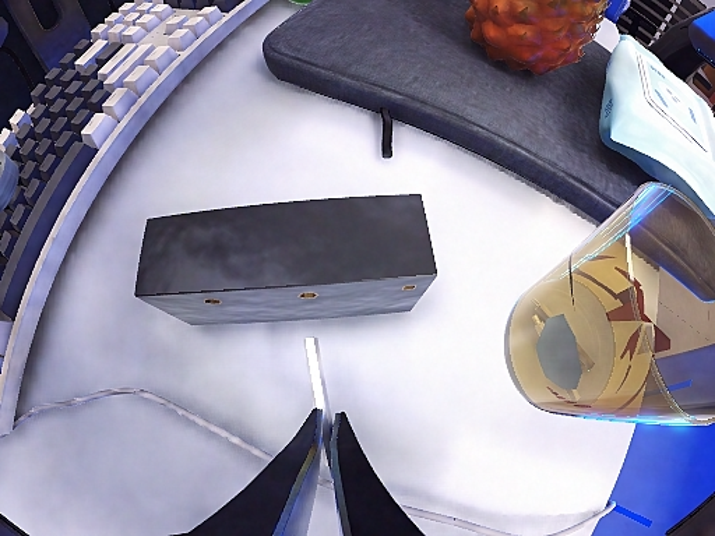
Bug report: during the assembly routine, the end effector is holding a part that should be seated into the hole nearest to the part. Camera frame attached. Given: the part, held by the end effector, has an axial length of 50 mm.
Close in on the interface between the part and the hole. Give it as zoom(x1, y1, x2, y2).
zoom(210, 220, 400, 410)
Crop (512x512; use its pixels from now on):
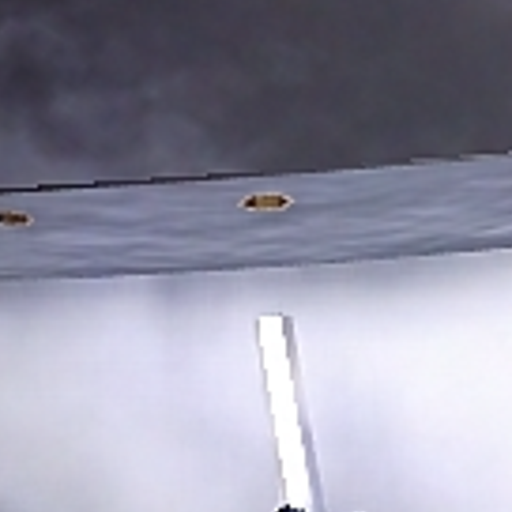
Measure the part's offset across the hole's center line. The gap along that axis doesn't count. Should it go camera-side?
Yes.
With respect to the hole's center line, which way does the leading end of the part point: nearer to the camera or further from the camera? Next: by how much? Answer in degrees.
Further, 3 degrees
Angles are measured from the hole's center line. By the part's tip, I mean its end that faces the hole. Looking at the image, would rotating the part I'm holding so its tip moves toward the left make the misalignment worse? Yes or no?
Yes
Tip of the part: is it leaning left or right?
Left.
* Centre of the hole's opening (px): (266, 202)
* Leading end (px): (271, 319)
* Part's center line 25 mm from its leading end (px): (303, 507)
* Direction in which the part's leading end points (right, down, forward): [-0.19, -0.90, 0.39]
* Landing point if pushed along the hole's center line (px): (265, 216)
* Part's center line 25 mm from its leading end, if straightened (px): (284, 509)
